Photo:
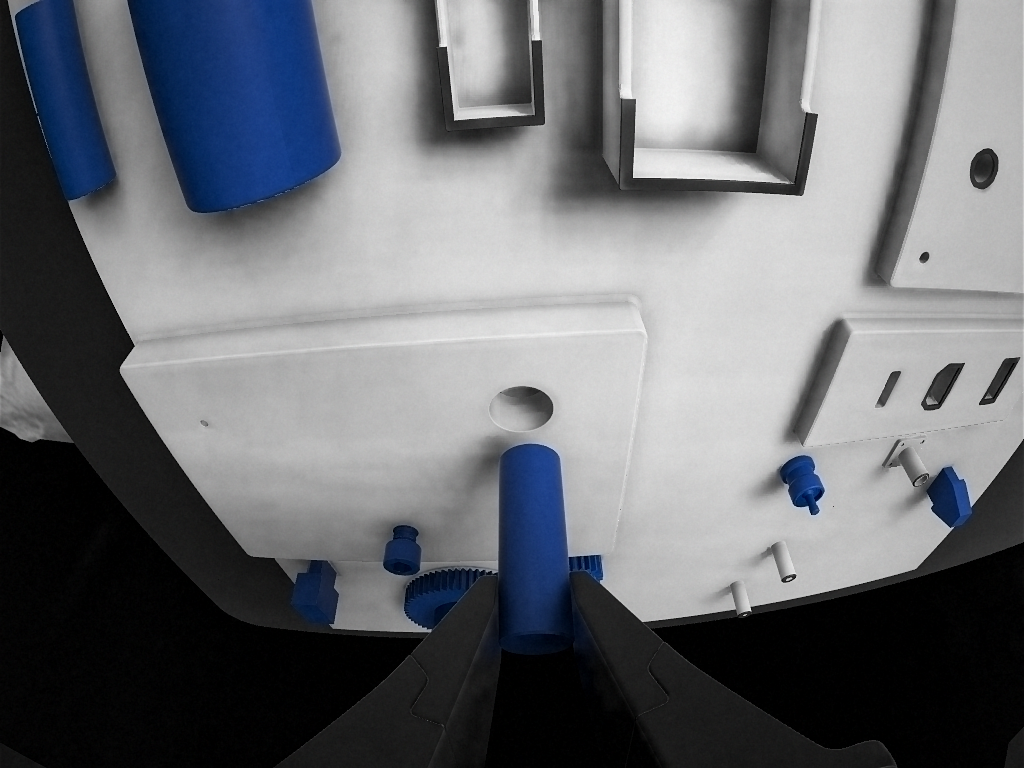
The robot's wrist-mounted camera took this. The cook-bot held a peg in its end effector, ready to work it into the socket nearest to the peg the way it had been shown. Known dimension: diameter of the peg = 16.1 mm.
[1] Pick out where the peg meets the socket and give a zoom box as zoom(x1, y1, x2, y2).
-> zoom(320, 330, 690, 700)
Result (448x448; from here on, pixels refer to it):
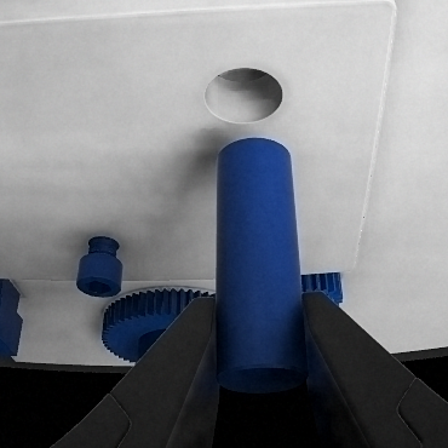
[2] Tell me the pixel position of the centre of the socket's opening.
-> [243, 97]
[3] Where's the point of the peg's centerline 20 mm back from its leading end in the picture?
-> [256, 239]
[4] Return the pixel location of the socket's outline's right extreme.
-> [282, 95]
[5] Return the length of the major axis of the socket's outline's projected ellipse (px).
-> 76 px
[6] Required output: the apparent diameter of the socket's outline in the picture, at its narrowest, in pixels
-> 54 px
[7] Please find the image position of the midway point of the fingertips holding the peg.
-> [265, 307]
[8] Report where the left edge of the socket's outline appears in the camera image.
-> [204, 99]
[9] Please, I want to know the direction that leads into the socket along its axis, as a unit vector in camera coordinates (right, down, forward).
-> [-0.02, -0.67, 0.74]
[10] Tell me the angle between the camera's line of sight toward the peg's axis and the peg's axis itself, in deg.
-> 52°
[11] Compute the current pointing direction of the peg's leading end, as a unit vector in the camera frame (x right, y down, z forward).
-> [-0.01, -0.69, 0.72]
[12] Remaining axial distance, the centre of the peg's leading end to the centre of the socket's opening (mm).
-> 11 mm
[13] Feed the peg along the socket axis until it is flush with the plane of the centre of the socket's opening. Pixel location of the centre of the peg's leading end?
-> [251, 123]
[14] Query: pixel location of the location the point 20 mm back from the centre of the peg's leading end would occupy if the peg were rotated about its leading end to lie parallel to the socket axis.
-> [257, 237]
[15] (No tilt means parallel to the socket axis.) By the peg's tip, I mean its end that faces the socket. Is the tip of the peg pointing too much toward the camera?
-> Yes
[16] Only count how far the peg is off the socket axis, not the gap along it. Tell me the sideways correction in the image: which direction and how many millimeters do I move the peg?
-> Left, 2 mm
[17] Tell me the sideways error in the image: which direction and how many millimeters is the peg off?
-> Right, 2 mm
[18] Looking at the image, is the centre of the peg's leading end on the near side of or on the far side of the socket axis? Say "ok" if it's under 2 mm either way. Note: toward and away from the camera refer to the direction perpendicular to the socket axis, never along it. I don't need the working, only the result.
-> Far side
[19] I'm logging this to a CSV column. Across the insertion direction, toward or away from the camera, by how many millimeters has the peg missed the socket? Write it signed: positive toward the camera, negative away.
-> -9
